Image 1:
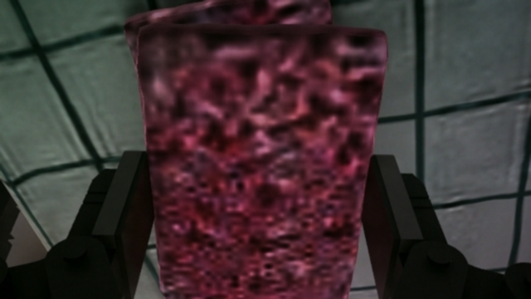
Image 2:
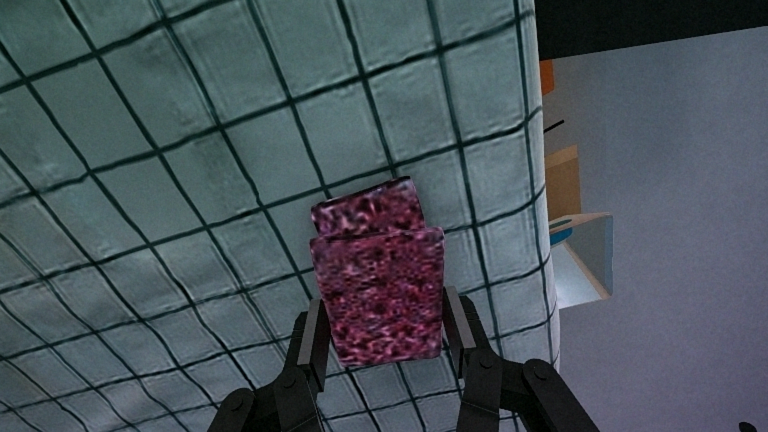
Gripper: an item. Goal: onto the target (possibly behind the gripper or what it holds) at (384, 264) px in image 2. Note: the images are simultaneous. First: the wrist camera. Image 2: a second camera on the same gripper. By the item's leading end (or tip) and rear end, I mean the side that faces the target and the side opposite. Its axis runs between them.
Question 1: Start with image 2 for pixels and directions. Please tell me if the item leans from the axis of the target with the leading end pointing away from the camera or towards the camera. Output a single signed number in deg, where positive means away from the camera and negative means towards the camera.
-8
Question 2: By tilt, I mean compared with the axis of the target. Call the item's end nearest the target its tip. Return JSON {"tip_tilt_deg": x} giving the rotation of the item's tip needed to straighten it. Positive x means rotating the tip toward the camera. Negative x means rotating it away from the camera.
{"tip_tilt_deg": -8}
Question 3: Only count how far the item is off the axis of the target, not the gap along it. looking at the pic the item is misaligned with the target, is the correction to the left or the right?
to the right
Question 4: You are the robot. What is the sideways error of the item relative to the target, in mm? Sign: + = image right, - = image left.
-0.7 mm
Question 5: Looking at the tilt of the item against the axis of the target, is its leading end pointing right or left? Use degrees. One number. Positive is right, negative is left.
-1
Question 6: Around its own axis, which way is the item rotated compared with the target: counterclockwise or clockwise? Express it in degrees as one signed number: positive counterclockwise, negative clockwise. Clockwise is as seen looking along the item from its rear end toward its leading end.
-12
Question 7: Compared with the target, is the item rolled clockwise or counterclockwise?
clockwise
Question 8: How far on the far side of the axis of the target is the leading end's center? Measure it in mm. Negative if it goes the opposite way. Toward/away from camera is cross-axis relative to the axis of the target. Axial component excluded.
6.3
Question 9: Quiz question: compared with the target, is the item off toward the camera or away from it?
Away from it
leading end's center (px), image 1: (258, 179)
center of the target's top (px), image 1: (254, 135)
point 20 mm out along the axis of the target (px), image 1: (254, 176)
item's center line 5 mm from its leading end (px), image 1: (258, 189)
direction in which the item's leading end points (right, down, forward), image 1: [0.00, -0.55, 0.84]
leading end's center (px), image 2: (384, 302)
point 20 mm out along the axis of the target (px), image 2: (385, 284)
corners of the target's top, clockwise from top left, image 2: (305, 209), (412, 176), (450, 309), (362, 332)
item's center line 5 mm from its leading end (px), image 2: (385, 310)
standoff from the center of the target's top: 27.6 mm
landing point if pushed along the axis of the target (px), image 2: (383, 272)
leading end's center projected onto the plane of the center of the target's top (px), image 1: (258, 120)
